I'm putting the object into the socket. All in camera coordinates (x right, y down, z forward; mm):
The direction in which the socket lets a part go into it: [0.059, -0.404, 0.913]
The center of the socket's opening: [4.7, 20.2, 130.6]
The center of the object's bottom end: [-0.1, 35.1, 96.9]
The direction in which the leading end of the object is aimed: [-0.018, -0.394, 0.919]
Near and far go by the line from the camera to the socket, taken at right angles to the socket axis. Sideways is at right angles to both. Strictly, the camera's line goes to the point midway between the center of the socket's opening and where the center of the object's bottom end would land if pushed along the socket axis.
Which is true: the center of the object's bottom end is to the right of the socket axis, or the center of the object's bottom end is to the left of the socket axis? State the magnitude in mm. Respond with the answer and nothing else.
2.6 mm left
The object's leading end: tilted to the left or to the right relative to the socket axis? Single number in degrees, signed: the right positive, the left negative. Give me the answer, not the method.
-4
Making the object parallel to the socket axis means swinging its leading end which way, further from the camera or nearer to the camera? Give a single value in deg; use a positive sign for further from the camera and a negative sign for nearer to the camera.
-1
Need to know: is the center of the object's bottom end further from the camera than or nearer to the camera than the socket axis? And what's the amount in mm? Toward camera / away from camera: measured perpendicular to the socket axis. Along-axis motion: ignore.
0.2 mm further
